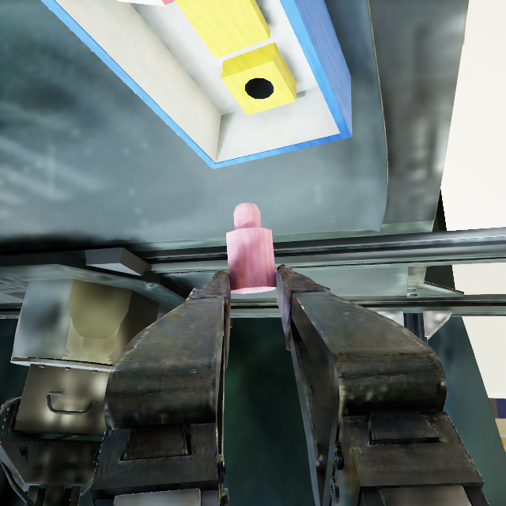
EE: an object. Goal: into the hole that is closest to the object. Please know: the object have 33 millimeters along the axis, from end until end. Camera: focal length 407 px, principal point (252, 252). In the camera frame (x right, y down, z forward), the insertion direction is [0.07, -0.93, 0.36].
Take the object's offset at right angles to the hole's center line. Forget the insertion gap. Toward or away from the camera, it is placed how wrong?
Too far away from the camera

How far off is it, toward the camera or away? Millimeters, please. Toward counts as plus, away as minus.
-17 mm

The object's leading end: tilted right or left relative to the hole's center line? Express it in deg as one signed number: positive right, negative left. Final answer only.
-9

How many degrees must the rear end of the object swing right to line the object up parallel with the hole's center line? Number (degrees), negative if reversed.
-9

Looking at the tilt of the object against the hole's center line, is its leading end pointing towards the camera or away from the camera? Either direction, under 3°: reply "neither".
towards

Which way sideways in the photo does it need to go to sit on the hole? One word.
right
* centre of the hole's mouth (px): (259, 90)
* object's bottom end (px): (246, 205)
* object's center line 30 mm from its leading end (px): (252, 282)
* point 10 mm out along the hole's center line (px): (257, 111)
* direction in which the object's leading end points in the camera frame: [-0.08, -0.98, 0.21]
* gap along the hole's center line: 42 mm
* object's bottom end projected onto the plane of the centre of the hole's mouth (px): (253, 118)
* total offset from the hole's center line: 17 mm
